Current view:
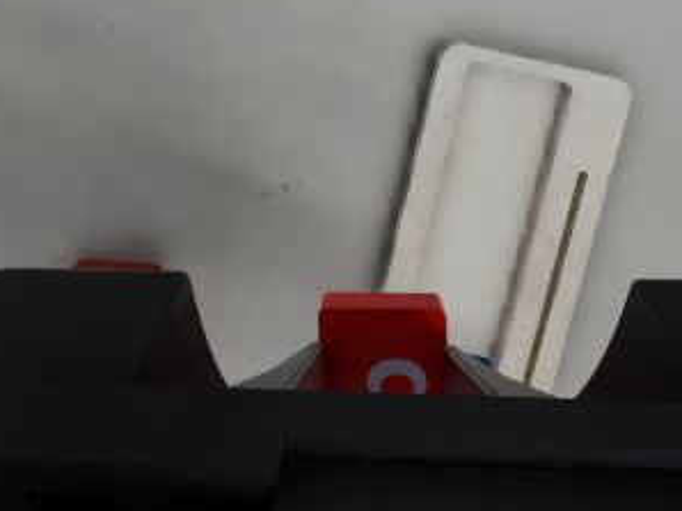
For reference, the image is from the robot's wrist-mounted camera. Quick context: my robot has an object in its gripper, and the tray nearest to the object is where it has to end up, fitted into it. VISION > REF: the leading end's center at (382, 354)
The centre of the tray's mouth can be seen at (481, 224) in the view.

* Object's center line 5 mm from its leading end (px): (383, 365)
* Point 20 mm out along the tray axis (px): (495, 255)
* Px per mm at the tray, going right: 3.1
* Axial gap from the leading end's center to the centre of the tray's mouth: 4.2 cm
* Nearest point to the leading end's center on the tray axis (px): (514, 300)
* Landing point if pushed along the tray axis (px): (379, 267)

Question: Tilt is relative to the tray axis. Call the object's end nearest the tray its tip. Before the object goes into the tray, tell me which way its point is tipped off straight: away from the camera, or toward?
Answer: Away

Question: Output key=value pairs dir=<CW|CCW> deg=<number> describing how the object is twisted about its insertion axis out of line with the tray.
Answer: dir=CCW deg=14

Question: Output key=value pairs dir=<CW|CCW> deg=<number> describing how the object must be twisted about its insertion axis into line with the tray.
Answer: dir=CW deg=14

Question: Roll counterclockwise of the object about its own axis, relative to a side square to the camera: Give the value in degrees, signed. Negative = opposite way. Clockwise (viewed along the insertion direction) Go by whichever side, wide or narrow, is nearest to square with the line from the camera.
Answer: -1

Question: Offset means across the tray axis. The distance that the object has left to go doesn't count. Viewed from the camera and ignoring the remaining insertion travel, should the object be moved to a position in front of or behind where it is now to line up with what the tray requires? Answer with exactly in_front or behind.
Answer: in_front

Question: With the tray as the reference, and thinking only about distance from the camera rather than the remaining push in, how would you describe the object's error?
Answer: Further from the camera than the target
